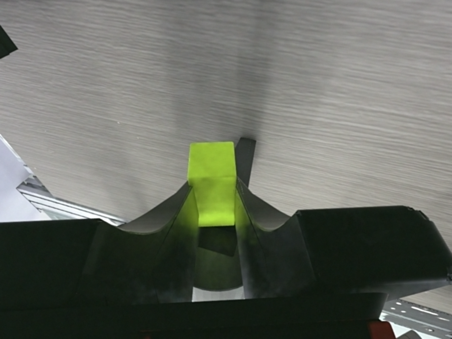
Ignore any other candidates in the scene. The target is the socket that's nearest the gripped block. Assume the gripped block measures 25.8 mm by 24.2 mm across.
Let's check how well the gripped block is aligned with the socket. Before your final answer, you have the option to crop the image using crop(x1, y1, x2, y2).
crop(130, 140, 280, 290)
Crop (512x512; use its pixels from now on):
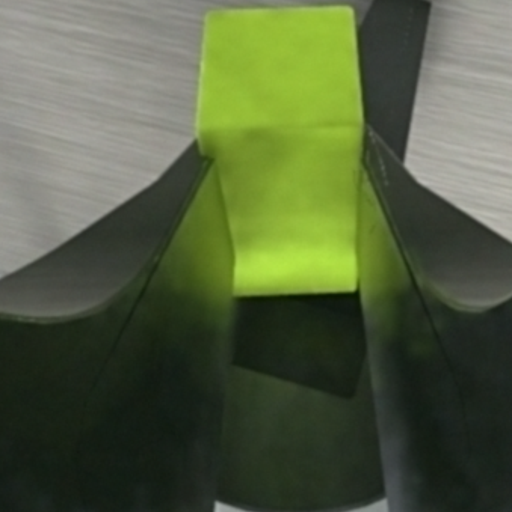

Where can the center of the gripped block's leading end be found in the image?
[292, 237]

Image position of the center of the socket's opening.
[300, 303]

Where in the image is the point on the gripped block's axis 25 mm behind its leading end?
[287, 162]

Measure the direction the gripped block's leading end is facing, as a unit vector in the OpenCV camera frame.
[0.01, 0.66, 0.75]

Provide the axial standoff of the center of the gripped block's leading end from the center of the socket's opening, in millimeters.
2.7

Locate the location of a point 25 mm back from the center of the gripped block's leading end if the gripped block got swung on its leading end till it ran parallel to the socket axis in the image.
[293, 162]

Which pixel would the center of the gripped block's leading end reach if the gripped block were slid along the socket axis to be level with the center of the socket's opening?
[292, 244]

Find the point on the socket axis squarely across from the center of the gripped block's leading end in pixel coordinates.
[300, 296]

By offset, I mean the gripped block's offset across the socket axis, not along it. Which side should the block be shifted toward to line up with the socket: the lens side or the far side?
the lens side

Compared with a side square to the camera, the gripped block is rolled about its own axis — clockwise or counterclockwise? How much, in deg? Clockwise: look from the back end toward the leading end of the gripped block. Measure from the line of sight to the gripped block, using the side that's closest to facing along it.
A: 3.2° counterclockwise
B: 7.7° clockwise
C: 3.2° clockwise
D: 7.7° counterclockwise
C

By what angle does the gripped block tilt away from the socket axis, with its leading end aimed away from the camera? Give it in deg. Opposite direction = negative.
+0.2

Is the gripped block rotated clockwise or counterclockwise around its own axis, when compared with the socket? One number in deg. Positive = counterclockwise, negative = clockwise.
+18.2

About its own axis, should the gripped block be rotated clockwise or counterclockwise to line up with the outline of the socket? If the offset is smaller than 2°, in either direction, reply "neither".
Clockwise
